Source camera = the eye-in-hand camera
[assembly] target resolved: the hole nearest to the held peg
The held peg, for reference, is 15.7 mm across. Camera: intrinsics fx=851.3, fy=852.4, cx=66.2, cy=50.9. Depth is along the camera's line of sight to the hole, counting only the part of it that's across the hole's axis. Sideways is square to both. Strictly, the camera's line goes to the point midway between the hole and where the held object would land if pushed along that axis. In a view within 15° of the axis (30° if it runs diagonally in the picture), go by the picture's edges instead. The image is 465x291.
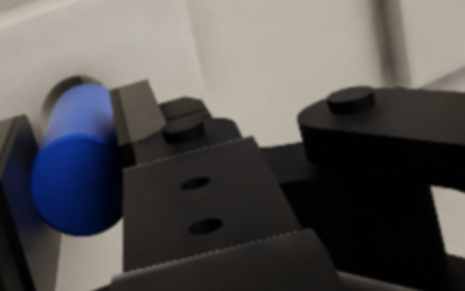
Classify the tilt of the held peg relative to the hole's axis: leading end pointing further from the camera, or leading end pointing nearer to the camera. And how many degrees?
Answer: 25° further
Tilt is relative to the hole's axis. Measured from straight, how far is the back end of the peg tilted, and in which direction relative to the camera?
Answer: 25°, toward the camera
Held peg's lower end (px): [89, 121]
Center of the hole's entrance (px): [77, 114]
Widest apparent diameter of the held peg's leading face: 76 px
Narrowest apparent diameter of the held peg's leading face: 75 px
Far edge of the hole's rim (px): [107, 131]
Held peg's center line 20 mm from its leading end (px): [86, 143]
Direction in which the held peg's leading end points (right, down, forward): [0.05, -0.12, 0.99]
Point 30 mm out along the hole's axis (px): [146, 153]
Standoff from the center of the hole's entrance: 6.4 mm
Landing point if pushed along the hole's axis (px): [76, 114]
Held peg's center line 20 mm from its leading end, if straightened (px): [135, 147]
